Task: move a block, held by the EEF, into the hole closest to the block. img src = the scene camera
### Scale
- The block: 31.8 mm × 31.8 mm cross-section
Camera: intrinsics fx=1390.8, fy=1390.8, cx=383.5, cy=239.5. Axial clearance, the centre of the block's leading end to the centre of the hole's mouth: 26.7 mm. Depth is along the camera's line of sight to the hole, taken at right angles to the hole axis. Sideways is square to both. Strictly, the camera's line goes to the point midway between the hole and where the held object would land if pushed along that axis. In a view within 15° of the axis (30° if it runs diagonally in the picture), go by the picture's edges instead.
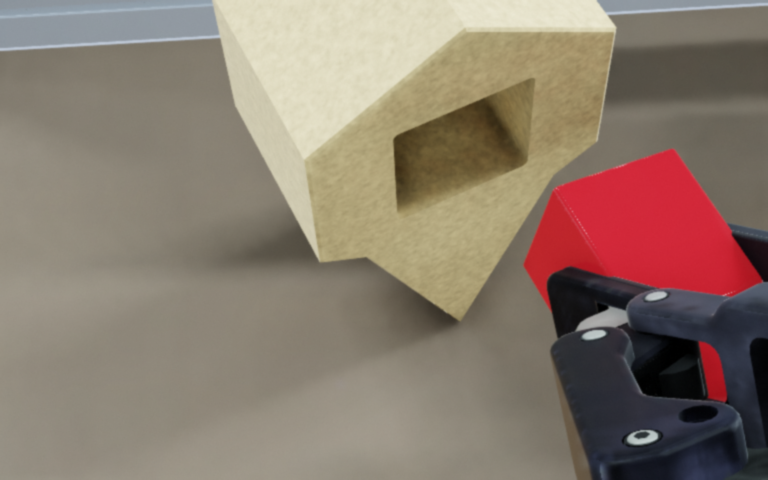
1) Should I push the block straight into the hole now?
Not yet. Turn the block 10° counterclockwise, as seen from its rear end. Move the block 18.2 mm left and 8.2 mm to the near side. Then slide it straight in.
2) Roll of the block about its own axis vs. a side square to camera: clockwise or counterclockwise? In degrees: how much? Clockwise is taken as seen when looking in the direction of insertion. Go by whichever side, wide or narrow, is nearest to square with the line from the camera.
clockwise, 31°
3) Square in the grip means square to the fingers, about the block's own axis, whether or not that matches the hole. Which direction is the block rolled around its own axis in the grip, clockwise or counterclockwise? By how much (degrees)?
0°
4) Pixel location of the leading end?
(596, 208)
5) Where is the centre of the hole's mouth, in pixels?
(464, 151)
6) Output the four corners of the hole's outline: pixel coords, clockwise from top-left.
(392, 136), (535, 75), (527, 163), (397, 220)
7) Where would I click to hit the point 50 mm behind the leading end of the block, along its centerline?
(715, 391)
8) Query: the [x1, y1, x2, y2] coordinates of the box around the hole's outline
[392, 75, 535, 220]
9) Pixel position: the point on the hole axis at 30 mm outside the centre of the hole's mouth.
(527, 250)
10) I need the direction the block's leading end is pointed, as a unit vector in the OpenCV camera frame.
[-0.43, -0.78, 0.45]
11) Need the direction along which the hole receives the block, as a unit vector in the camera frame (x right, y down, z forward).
[-0.44, -0.77, 0.47]
